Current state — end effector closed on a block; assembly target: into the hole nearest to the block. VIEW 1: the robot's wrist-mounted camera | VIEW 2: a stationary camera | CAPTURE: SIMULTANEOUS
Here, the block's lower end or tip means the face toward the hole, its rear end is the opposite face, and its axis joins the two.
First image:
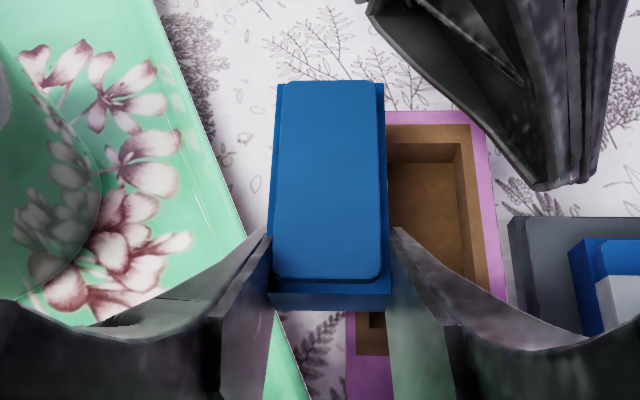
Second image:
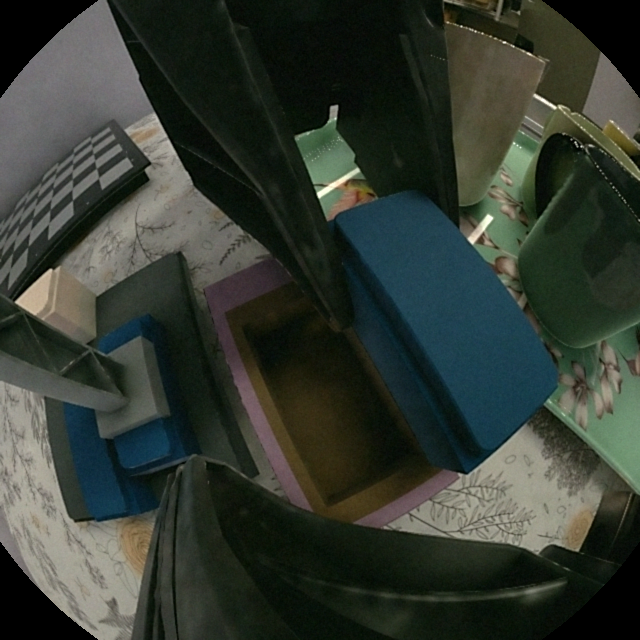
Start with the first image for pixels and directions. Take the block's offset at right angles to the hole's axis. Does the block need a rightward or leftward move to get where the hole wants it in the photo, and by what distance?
Rightward, 28.5 mm
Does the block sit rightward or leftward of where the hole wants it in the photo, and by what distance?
Leftward, 28.5 mm
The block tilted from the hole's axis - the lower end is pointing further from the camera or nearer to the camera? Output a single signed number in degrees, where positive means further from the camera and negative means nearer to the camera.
0
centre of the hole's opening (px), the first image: (418, 228)
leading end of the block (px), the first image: (330, 207)
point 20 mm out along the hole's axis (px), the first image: (427, 202)
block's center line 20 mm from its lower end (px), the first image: (328, 176)
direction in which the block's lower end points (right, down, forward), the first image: [0.04, 0.42, 0.90]
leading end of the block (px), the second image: (420, 334)
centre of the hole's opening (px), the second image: (327, 391)
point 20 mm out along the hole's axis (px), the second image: (328, 378)
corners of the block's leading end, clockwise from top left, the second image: (317, 269), (402, 235), (514, 400), (431, 466)
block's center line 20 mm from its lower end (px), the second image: (448, 301)
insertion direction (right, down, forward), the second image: [0.03, 0.40, 0.92]
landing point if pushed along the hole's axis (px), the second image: (405, 351)
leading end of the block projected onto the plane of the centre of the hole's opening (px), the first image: (331, 226)
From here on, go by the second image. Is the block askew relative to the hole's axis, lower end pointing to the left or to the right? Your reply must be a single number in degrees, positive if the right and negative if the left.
0
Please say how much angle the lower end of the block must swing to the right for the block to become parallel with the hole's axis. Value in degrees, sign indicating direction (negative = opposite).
0
